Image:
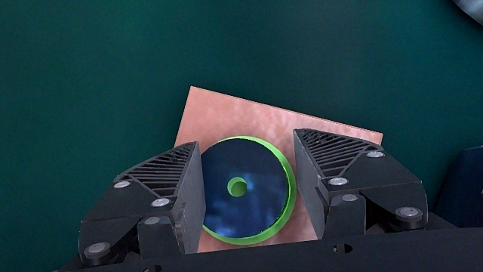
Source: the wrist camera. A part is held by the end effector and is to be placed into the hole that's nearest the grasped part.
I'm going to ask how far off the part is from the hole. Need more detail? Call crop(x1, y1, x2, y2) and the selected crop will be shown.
crop(160, 110, 320, 270)
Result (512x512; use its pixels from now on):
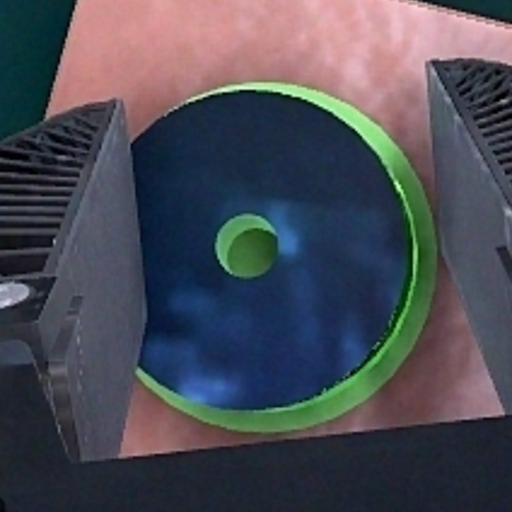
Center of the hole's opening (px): (263,255)
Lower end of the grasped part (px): (256,257)
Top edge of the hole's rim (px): (263,101)
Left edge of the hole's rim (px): (110,255)
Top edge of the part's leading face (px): (257,111)
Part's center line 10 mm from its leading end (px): (250,249)
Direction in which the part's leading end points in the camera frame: [0.08, 0.23, 0.97]
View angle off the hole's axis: 4°
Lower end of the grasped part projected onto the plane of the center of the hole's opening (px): (258,256)
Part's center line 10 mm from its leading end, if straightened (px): (251,259)

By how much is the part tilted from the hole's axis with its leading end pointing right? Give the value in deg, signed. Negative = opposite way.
1

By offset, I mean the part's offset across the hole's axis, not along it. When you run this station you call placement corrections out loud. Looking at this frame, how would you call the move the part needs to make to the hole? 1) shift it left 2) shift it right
2

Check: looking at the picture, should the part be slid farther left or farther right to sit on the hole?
Farther right

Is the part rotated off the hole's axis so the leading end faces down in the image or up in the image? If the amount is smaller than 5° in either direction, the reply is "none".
Down

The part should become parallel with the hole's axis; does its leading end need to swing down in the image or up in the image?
Up
